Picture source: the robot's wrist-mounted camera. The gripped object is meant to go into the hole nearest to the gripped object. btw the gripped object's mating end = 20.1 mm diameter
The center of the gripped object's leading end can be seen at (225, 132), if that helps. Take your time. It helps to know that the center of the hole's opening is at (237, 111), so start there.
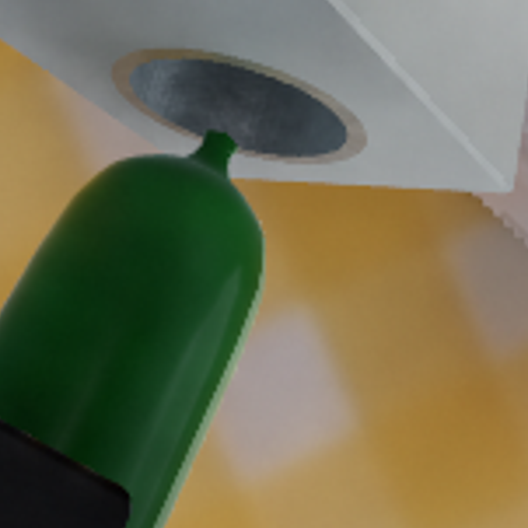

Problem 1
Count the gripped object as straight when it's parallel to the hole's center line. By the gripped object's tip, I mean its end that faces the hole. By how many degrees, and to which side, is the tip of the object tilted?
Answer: 10° to the right
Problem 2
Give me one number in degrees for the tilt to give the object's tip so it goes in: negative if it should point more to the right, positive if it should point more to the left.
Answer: +10°
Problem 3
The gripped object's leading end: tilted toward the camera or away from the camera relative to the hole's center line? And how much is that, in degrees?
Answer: away, 1°
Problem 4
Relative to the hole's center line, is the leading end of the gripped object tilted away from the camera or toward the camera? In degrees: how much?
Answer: away, 1°
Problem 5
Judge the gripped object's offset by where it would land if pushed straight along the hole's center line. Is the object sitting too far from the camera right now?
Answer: Yes
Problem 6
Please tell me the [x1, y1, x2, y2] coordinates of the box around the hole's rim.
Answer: [129, 58, 347, 156]
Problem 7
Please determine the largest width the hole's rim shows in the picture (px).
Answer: 225 px
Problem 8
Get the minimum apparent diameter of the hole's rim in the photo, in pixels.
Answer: 79 px
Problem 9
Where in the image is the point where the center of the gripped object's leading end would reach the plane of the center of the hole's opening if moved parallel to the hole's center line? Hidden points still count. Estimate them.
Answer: (228, 121)
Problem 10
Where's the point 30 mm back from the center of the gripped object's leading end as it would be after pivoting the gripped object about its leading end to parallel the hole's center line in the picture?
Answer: (134, 445)
